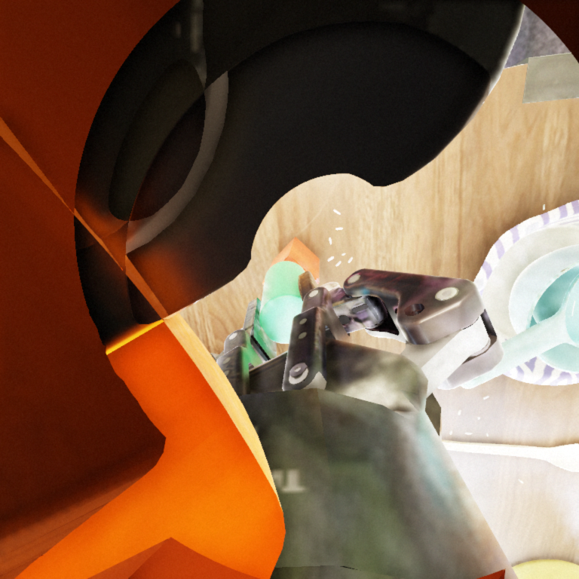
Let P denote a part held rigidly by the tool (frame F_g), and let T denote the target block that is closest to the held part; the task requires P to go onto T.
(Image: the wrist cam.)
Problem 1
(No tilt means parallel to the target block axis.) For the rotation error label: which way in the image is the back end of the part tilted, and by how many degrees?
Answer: Right, 7°
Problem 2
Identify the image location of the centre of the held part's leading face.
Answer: (285, 280)
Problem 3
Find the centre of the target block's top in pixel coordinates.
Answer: (290, 283)
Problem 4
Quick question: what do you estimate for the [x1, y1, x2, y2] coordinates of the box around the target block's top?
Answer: [261, 254, 319, 310]
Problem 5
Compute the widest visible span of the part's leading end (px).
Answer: 42
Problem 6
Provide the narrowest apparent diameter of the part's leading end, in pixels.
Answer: 39
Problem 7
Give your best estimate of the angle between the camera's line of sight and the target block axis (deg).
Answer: 20
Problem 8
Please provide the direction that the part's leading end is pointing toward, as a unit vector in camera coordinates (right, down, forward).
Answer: [-0.03, -0.38, 0.92]
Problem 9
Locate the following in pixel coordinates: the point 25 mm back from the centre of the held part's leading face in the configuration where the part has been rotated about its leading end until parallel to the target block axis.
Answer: (281, 294)
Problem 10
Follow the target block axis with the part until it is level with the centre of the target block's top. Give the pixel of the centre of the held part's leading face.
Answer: (286, 278)
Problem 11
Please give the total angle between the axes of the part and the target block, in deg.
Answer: 7
